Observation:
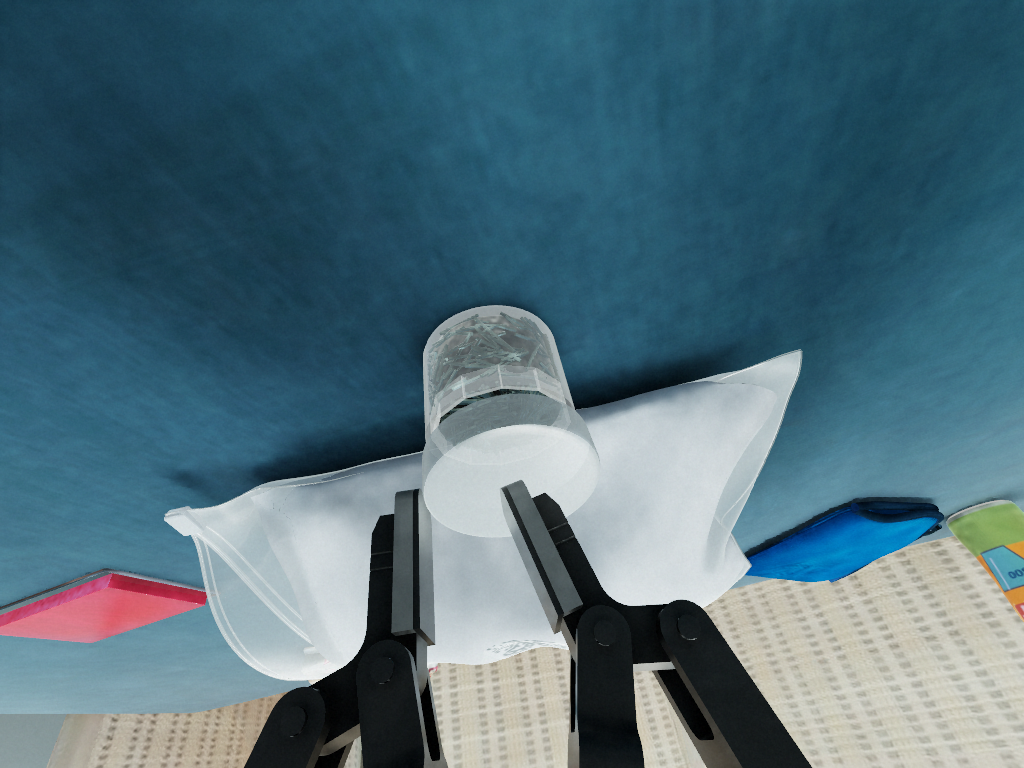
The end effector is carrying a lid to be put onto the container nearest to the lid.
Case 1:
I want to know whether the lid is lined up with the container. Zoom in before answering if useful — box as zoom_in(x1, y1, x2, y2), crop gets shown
zoom_in(350, 270, 660, 580)
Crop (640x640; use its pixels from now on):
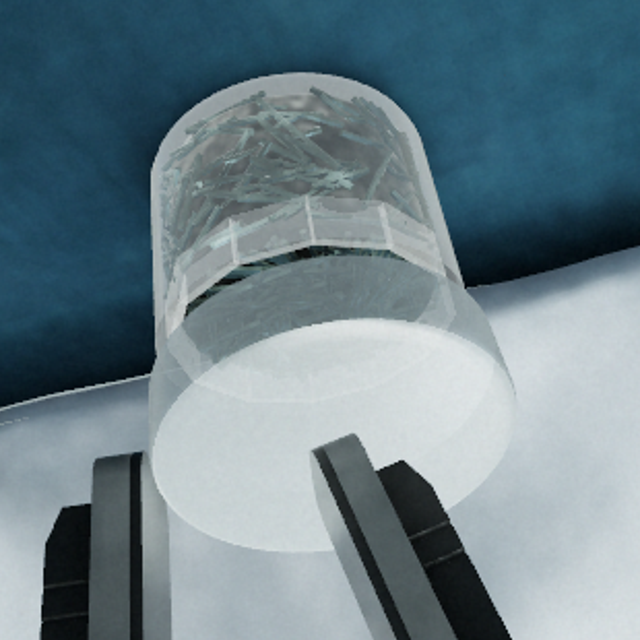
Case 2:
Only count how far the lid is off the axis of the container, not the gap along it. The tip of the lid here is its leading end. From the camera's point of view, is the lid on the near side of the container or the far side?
The near side.
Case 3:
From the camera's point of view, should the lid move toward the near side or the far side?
Toward the far side.
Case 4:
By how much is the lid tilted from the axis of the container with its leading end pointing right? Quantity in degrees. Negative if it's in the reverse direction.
-2
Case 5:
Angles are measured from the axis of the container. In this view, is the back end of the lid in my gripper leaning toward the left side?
No
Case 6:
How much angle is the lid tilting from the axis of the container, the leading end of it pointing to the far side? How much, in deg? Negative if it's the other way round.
10
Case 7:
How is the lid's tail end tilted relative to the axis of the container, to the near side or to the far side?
Near side
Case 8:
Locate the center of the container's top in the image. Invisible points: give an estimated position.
(313, 330)
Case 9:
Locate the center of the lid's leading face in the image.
(326, 386)
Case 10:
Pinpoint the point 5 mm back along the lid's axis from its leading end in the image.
(331, 412)
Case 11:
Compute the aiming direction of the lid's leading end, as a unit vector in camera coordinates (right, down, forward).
[-0.16, -0.64, 0.75]
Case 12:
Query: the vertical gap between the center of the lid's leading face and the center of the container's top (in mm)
11.8
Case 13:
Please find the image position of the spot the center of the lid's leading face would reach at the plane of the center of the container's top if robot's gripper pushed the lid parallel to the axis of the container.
(315, 324)
